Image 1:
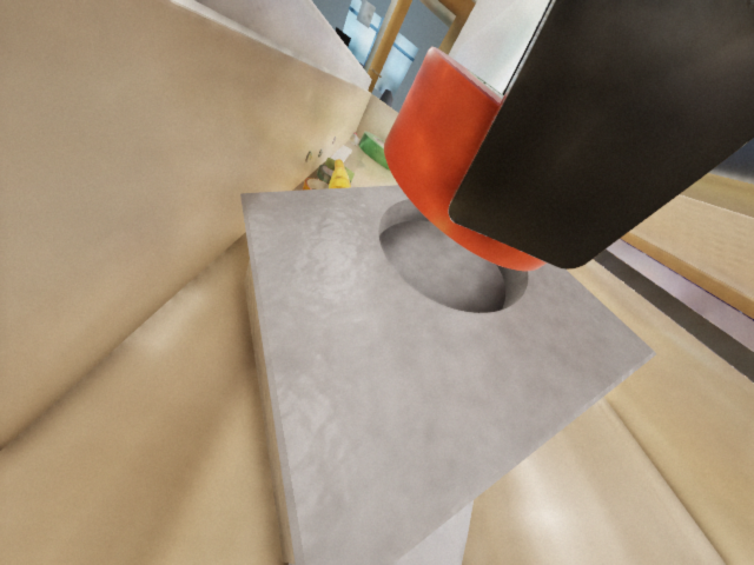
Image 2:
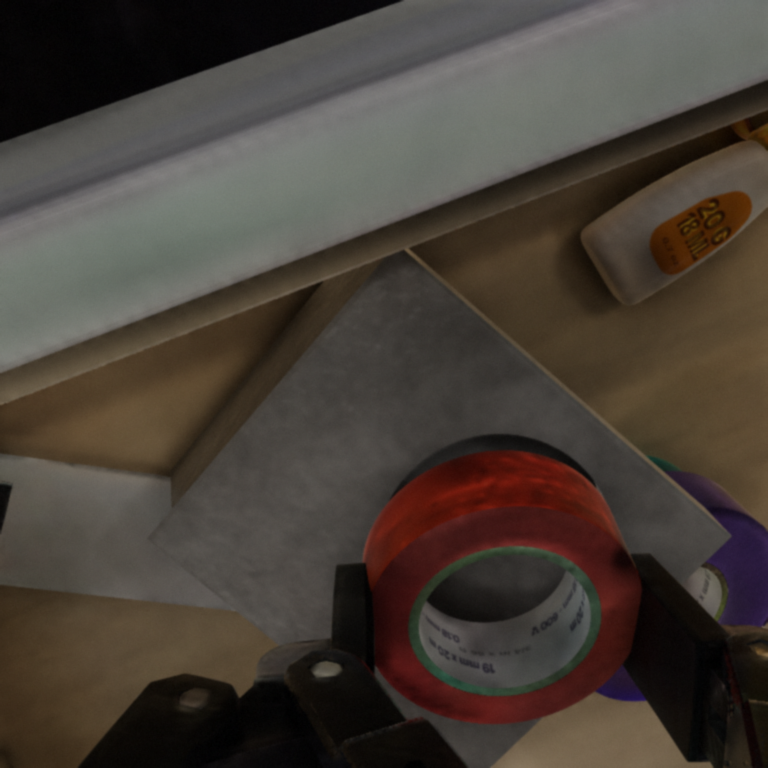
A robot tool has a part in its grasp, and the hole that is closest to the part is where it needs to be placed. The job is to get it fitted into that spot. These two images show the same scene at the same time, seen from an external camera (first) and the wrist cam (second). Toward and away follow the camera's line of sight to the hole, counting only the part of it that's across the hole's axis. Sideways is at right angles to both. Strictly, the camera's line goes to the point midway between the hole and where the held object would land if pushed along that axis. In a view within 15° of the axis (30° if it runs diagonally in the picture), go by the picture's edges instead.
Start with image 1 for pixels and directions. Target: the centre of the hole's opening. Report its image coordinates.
(453, 244)
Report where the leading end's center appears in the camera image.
(467, 194)
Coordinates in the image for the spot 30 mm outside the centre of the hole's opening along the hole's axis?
(511, 152)
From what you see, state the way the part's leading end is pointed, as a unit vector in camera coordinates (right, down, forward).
[-0.42, 0.55, 0.73]
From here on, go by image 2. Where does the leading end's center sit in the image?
(490, 560)
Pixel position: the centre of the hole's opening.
(495, 545)
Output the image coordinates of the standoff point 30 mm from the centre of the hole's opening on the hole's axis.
(506, 606)
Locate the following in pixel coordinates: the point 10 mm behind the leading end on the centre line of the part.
(498, 591)
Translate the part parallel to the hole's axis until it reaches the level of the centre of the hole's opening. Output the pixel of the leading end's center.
(484, 527)
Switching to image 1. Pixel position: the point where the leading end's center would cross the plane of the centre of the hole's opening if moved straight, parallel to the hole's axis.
(440, 242)
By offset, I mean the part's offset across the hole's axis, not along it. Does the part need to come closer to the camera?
No.
